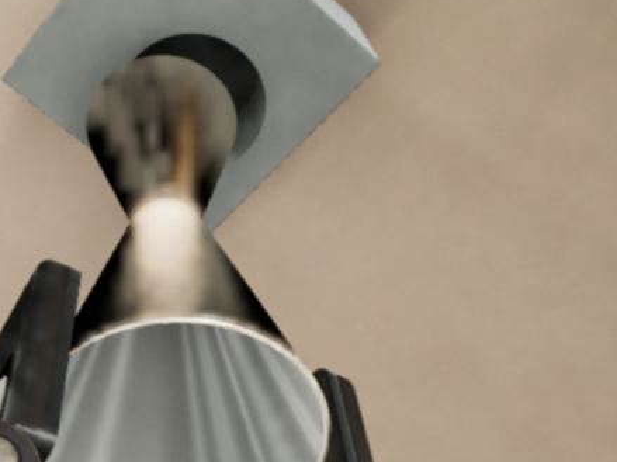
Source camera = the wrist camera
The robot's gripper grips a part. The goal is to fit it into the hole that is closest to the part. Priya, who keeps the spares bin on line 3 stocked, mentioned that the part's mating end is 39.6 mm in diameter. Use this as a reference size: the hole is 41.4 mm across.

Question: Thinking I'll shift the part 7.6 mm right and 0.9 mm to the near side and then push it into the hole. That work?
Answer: Not yet. Swing the part's back end 4° left and 4° to the near side, pivoting on its leading end. Then make that move, and guide it straight in.
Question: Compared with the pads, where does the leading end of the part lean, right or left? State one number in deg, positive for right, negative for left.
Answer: 0
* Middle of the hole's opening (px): (191, 105)
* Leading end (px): (161, 125)
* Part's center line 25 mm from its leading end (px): (163, 168)
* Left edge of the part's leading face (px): (86, 120)
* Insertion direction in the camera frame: [0.04, -0.41, 0.91]
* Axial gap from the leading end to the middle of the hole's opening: 15.8 mm
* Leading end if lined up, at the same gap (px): (190, 125)
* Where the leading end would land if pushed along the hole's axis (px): (164, 106)
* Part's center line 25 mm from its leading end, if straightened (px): (156, 162)
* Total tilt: 6°
